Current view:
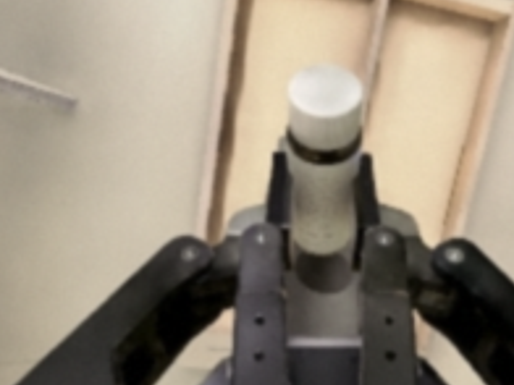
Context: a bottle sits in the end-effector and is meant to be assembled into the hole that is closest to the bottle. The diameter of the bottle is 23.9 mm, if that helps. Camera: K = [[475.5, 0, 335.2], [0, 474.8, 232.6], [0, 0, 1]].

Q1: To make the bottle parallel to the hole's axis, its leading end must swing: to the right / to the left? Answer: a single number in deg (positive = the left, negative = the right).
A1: 8
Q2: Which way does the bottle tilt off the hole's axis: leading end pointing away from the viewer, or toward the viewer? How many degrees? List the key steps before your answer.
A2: Leading end at x=321, y=232
50 mm back along its center line: x=323, y=154
If it were straight, that would be at x=354, y=135
The difference has a component of 22.5 px toward the viewer
At about 1.73 px/mm, that's 22.5 / 1.73 = 13.0 mm
Its tail end leans asin(13.0 / 50) = 15° that way, so its leading end points away from the viewer
So: 15° away
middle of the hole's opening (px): x=323, y=269
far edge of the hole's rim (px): x=330, y=248
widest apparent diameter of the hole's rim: 60 px
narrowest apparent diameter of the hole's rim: 45 px
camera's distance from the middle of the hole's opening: 21.3 cm
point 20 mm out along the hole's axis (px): x=334, y=240
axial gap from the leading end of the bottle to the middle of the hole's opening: 21.0 mm
